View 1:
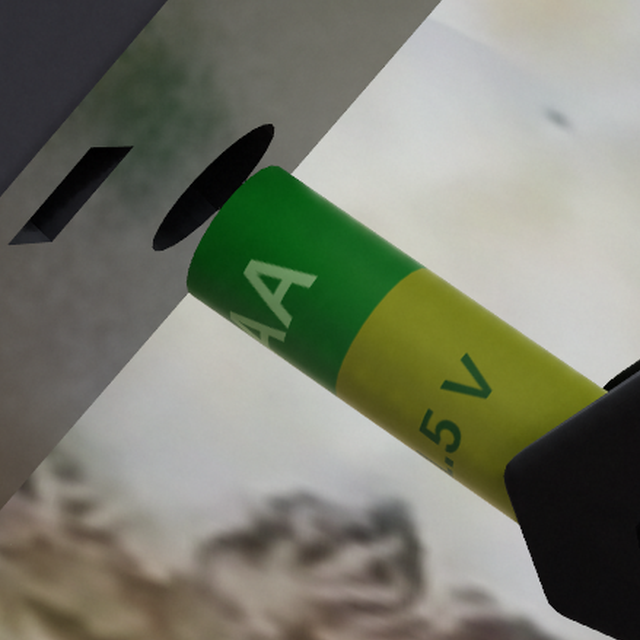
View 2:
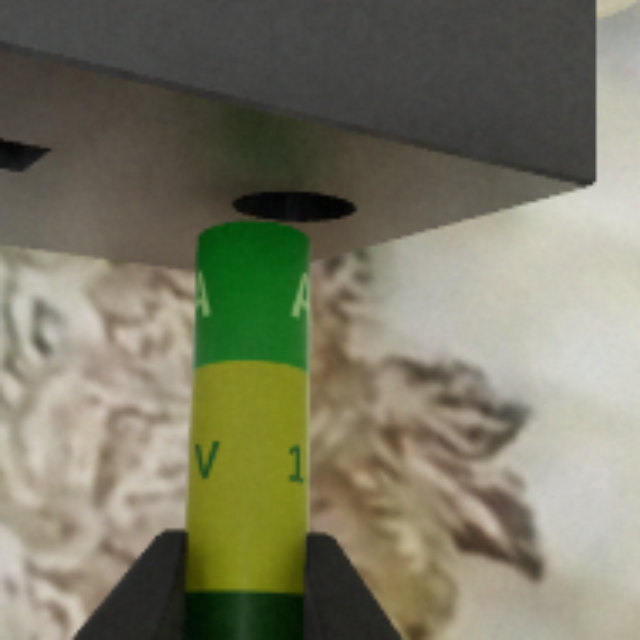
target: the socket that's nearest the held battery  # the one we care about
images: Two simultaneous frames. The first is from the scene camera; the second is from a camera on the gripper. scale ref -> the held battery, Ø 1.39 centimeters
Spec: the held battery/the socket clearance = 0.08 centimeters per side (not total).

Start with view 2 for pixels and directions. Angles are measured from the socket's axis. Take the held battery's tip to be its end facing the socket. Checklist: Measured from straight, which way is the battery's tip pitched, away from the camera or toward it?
The tip is pitched 10.7° away from the camera.
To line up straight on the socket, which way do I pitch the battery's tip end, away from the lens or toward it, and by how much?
Toward the lens, 10.7°
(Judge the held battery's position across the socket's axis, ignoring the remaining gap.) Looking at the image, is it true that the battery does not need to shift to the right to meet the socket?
No
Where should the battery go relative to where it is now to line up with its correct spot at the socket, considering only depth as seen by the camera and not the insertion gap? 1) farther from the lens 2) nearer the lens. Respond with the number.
1
